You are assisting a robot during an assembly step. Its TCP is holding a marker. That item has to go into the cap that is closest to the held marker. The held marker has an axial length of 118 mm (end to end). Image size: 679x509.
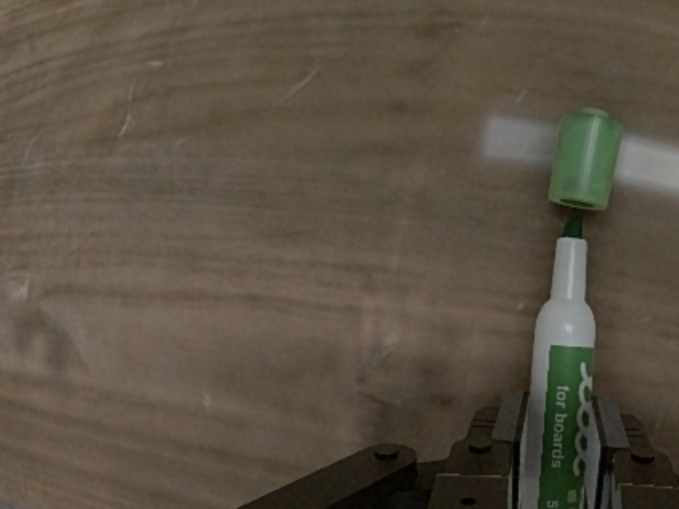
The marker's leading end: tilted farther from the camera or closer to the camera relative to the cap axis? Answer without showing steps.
farther
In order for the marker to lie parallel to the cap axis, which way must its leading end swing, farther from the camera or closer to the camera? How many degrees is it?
4° closer
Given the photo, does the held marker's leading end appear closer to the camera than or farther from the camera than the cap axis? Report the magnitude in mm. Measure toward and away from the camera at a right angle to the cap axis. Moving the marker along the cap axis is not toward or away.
Unclear from this view: somewhere between 0.0 mm and 12.0 mm farther. A closer look or another angle would help.
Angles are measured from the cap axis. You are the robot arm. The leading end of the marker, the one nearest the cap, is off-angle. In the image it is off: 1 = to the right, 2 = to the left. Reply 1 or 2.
2
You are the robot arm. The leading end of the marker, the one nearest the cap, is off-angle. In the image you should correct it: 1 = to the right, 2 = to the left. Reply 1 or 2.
1
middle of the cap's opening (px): x=577, y=203
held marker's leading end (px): x=576, y=216
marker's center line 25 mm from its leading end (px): x=570, y=307
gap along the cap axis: 3.2 mm
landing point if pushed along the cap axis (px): x=579, y=204
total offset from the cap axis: 1.7 mm
